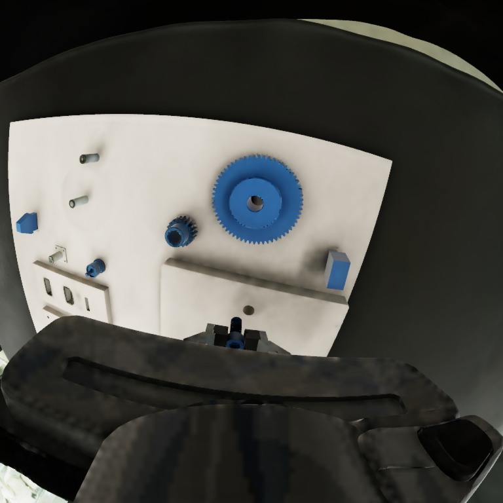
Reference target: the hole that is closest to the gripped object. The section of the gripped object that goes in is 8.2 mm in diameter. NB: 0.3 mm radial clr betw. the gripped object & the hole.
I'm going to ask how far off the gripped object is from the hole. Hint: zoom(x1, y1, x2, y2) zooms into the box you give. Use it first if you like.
zoom(190, 270, 290, 370)
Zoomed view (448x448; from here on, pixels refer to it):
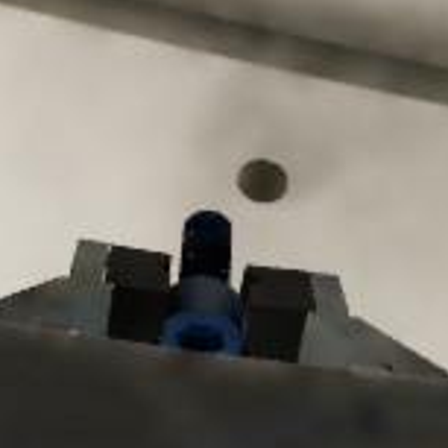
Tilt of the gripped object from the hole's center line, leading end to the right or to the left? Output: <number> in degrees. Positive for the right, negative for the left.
-7.4
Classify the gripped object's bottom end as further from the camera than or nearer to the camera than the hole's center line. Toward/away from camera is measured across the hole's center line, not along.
further
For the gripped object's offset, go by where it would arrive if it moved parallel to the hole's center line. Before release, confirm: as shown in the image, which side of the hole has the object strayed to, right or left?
Left
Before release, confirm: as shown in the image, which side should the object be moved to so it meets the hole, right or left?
Right
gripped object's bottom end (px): [207, 227]
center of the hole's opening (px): [262, 182]
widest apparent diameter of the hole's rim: 52 px
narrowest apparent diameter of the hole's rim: 42 px
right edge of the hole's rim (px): [287, 188]
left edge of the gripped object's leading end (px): [183, 222]
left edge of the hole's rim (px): [237, 175]
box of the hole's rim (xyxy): [236, 160, 288, 203]
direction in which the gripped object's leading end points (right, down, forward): [0.00, -0.37, 0.93]
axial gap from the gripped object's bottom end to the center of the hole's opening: 13 mm
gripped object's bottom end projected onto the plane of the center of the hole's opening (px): [220, 185]
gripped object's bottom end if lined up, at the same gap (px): [251, 224]
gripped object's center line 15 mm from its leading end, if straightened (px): [190, 282]
